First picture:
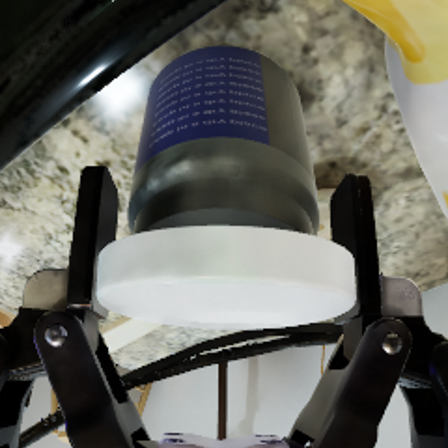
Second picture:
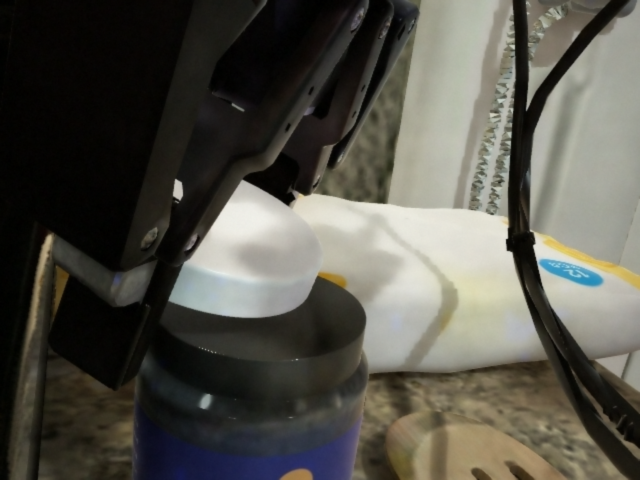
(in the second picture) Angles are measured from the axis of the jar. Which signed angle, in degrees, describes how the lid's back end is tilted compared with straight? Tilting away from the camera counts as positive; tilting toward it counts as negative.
-6°
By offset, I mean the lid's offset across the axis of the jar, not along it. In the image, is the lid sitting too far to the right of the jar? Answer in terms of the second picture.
No
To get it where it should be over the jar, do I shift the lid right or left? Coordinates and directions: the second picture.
right
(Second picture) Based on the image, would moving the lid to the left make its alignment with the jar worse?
Yes
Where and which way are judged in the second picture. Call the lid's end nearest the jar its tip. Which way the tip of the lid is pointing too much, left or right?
It points too much to the left.
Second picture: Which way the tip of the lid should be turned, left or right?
It should be turned to the right.
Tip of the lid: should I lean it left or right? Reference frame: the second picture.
Right.
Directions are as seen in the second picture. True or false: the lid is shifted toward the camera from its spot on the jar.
False
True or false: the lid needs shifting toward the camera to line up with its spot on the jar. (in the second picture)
True
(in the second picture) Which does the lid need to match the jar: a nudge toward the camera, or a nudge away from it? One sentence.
It needs a nudge toward the camera.
